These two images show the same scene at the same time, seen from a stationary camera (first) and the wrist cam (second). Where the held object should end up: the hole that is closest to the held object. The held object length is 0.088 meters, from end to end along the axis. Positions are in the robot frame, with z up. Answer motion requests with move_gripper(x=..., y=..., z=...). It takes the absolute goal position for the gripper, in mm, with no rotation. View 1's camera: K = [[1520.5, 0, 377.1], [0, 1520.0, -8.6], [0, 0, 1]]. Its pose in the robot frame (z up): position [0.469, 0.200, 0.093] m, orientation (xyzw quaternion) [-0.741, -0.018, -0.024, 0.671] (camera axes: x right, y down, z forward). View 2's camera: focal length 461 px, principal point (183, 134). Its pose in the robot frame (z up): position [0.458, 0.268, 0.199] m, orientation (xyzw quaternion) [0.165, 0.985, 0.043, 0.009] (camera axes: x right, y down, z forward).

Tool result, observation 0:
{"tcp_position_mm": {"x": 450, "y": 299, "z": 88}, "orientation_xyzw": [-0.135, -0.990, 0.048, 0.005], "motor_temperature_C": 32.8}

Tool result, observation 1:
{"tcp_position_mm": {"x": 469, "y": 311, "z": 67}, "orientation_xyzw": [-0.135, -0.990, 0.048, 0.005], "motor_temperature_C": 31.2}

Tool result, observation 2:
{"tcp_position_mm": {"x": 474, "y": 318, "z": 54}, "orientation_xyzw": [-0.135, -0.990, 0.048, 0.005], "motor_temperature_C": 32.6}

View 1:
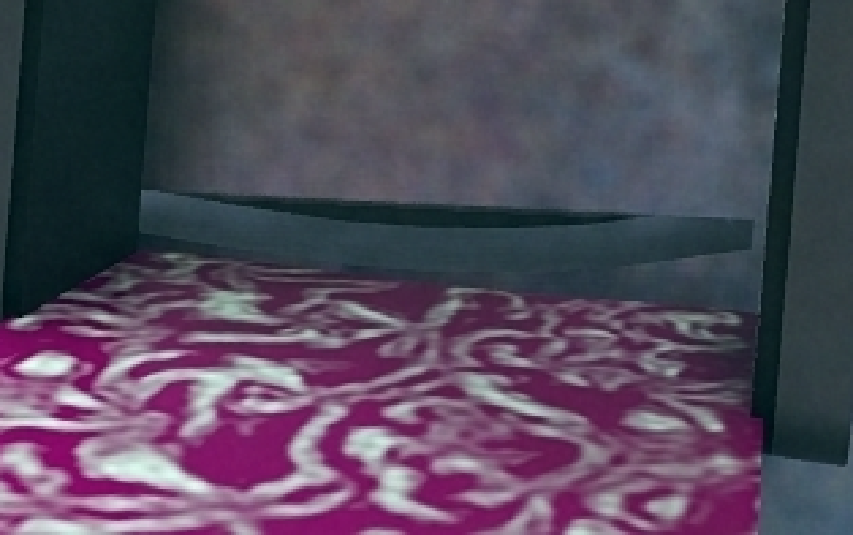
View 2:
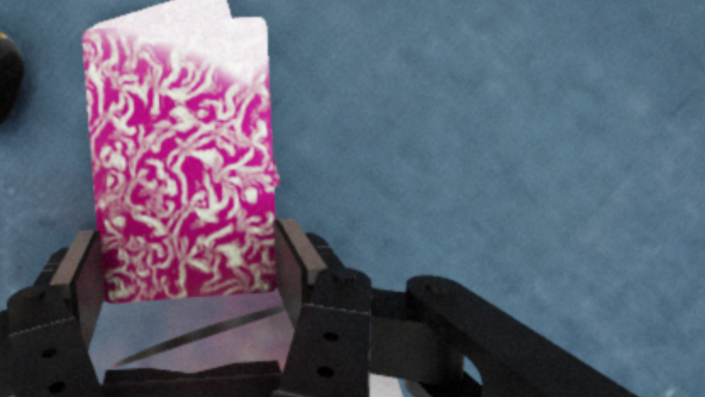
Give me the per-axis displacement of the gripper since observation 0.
{"x": 24, "y": 19, "z": -34}

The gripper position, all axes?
{"x": 474, "y": 318, "z": 54}

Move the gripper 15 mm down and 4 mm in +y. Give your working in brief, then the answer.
Now at {"x": 474, "y": 318, "z": 54}
Move by {"x": 0, "y": 4, "z": -15}
x: 474 + 0 = 474
y: 318 + 4 = 322
z: 54 - 15 = 39
So: move_gripper(x=474, y=322, z=39)

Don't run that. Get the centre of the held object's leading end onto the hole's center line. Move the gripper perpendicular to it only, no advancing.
move_gripper(x=474, y=318, z=55)
